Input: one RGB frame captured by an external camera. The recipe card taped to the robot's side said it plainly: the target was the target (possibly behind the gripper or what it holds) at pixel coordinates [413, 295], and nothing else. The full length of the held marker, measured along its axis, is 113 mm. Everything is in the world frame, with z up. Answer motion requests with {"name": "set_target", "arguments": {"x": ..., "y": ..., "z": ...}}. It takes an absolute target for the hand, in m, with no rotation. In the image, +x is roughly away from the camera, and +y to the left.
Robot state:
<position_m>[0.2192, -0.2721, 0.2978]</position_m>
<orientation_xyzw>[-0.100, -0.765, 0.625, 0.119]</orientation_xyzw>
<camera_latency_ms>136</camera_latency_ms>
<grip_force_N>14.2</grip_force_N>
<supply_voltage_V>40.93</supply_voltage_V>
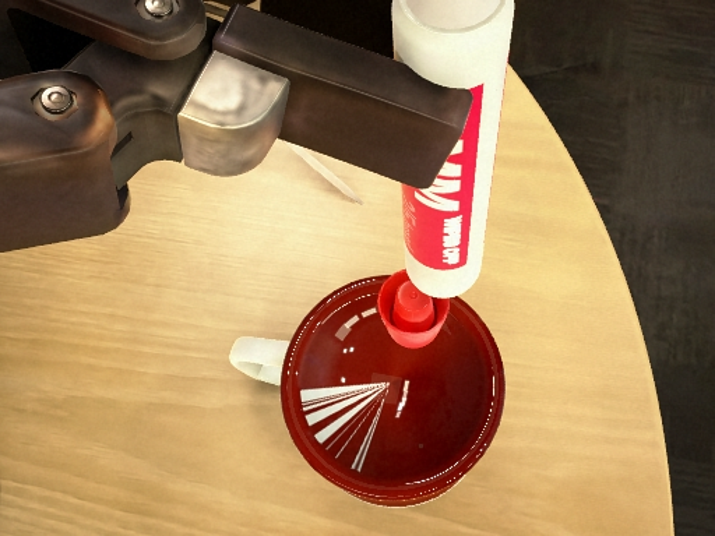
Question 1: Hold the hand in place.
{"name": "set_target", "arguments": {"x": 0.2192, "y": -0.2721, "z": 0.2978}}

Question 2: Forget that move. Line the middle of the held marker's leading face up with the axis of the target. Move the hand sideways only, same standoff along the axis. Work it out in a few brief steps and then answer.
Now at [0.2192, -0.2721, 0.2978]
Move by [-0.0039, 0.0071, 0.0000]
x: 0.2192 - 0.0039 = 0.2153
y: -0.2721 + 0.0071 = -0.2650
z: 0.2978 + 0.0000 = 0.2978
Answer: {"name": "set_target", "arguments": {"x": 0.2153, "y": -0.2650, "z": 0.2978}}

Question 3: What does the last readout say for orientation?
[-0.100, -0.765, 0.625, 0.119]
